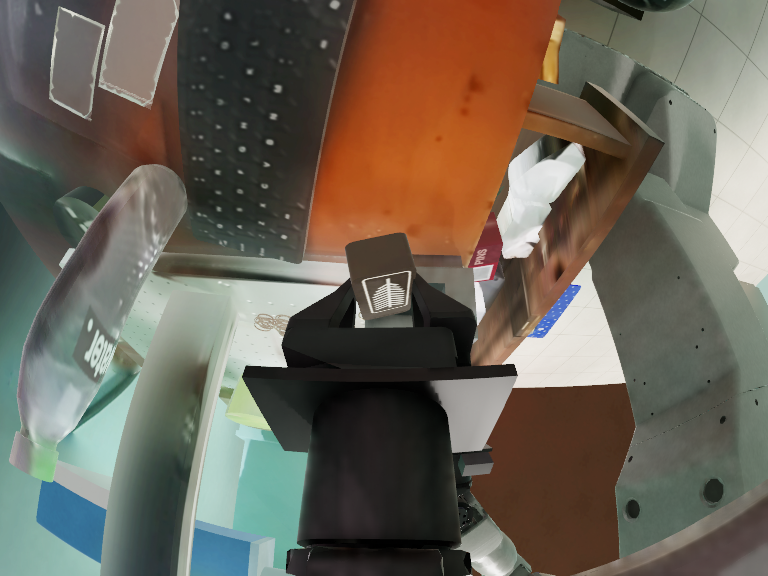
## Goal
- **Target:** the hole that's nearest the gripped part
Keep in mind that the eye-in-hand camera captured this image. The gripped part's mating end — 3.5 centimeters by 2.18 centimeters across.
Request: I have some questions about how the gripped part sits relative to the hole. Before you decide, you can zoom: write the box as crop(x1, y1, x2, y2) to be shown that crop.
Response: crop(290, 150, 500, 360)
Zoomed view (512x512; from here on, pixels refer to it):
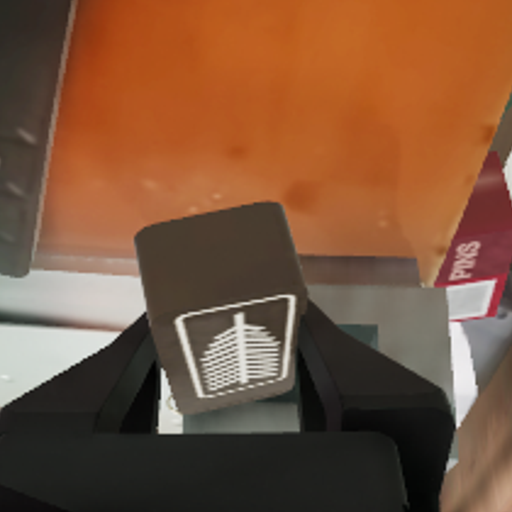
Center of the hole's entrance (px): [316, 363]
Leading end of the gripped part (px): [228, 371]
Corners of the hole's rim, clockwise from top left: [252, 322], [377, 324], [380, 404], [251, 402]
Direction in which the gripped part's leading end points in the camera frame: [0.04, 0.37, 0.93]
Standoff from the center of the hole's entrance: 1.8 mm
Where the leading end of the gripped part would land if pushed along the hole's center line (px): [228, 373]

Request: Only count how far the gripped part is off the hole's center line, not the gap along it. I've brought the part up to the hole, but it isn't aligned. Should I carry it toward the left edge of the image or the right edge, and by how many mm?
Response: The right edge, 26.4 mm

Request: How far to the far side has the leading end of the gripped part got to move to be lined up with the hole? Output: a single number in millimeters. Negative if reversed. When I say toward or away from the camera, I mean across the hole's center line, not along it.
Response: 5.3

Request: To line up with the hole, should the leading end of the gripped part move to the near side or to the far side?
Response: Far side

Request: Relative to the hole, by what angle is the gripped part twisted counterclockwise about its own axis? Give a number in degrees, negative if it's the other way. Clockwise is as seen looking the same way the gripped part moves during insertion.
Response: 14
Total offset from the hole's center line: 27.0 mm
